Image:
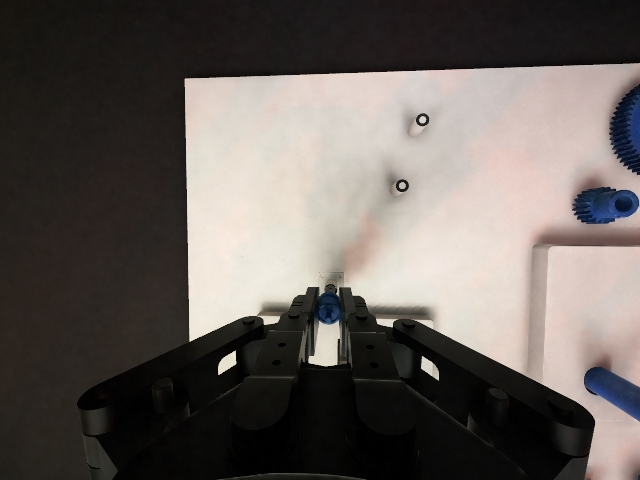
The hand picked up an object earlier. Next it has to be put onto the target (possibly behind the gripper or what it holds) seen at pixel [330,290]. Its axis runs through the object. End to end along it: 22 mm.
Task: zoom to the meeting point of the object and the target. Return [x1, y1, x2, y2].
[280, 250, 380, 350]
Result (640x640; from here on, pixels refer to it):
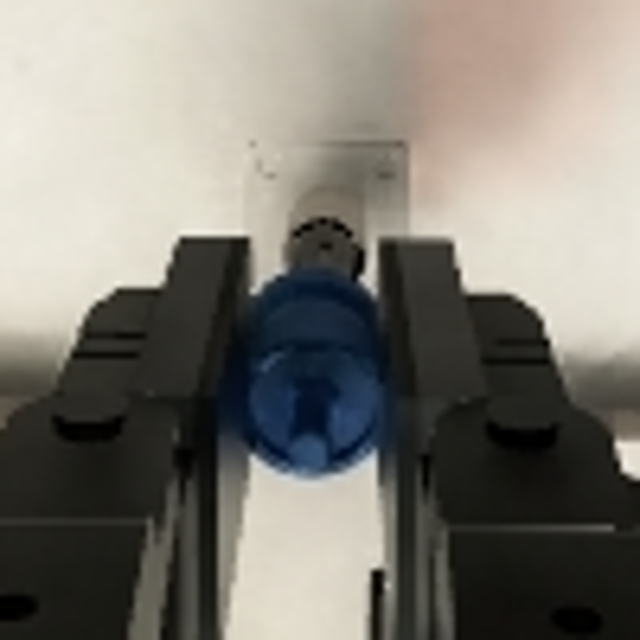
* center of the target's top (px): (324, 257)
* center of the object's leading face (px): (315, 331)
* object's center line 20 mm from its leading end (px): (311, 438)
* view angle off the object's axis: 26°
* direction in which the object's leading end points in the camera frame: [0.05, -0.23, 0.97]
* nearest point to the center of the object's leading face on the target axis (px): (324, 261)
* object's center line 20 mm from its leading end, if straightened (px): (309, 397)
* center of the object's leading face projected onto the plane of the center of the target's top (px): (316, 326)
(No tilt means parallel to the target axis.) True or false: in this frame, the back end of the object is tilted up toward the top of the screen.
False
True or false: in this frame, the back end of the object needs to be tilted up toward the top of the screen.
True
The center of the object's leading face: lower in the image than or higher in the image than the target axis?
lower
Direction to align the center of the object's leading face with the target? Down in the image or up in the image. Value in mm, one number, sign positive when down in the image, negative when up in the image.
-6.8
